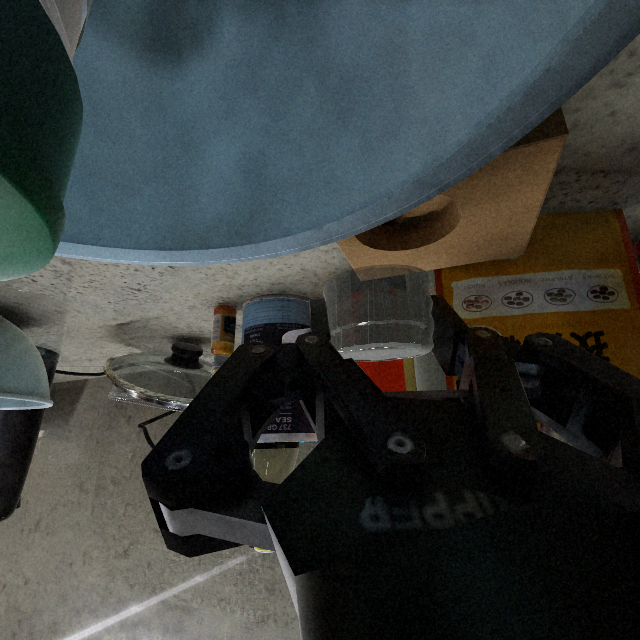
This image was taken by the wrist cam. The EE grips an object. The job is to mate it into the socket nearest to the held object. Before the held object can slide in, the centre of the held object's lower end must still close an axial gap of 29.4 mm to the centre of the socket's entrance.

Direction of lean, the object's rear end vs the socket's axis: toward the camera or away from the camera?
Away
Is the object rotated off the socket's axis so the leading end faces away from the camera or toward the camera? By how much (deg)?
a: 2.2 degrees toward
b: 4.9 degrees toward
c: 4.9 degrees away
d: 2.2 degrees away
b
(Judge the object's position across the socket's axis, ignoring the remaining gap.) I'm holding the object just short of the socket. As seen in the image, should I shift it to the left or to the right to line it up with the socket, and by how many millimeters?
To the right, 16.7 mm
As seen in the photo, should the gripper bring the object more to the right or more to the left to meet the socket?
It should bring it more to the right.
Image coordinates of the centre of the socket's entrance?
x=405, y=225
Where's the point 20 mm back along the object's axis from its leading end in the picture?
x=378, y=324
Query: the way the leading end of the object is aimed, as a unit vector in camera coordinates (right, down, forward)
[-0.03, -0.97, 0.23]
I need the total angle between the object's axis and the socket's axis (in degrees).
4.9
